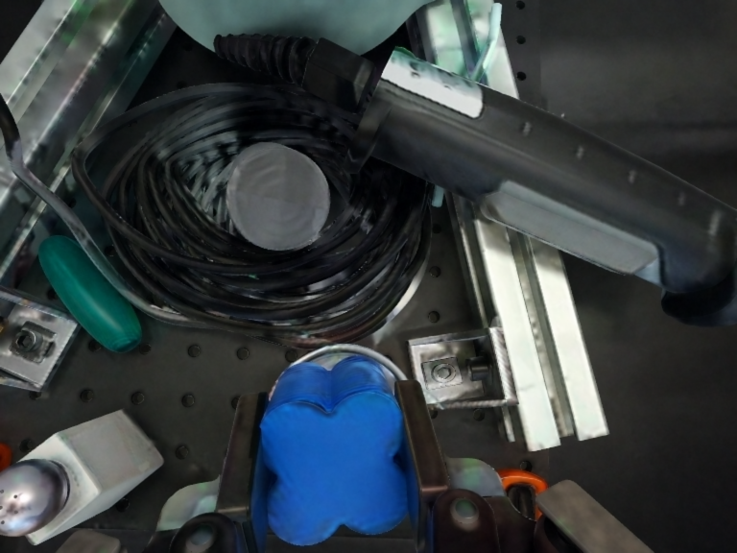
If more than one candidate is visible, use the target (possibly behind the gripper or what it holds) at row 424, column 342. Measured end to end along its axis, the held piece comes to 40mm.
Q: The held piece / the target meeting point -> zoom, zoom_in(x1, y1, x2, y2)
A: zoom_in(100, 183, 470, 553)
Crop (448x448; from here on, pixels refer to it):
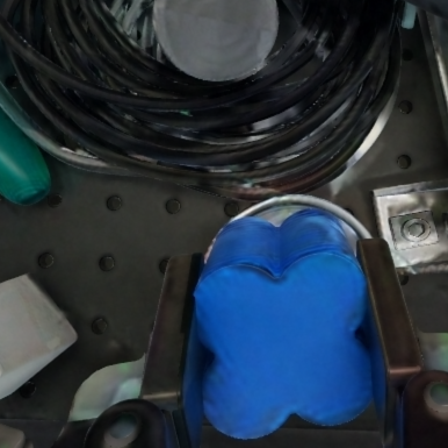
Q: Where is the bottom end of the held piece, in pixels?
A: (283, 278)
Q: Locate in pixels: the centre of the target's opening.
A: (293, 291)
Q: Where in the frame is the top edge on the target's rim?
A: (294, 204)
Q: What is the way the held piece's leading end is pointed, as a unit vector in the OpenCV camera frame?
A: [-0.08, -0.05, 1.00]
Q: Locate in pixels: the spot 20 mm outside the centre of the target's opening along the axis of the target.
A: (294, 301)
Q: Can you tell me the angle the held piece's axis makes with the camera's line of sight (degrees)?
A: 19 degrees
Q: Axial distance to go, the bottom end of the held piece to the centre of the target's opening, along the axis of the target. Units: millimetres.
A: Unclear when looking along the axis: probably 17 to 37 mm. A look from the side would help.
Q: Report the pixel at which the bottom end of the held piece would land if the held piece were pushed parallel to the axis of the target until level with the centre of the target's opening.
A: (284, 265)
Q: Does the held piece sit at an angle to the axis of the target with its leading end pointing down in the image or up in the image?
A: up
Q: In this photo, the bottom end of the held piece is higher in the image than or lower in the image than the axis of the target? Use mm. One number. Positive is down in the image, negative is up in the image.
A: -9
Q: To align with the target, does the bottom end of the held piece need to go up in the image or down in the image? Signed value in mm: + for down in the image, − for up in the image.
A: 9
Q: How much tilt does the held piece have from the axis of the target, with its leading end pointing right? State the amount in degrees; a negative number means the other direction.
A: -1
